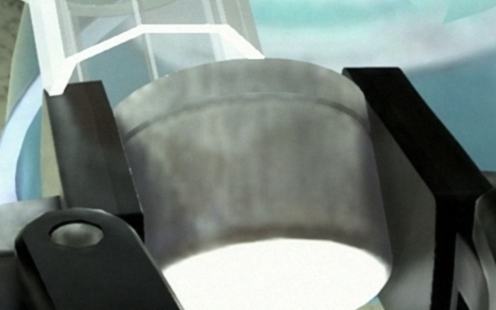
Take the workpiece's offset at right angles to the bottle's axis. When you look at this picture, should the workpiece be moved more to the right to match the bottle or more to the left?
left
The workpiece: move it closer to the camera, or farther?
Closer
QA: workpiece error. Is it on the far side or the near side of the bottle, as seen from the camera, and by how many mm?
Far side, 3.8 mm
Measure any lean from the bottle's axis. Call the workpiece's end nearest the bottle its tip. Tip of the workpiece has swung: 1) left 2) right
2
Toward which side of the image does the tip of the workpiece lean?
Right
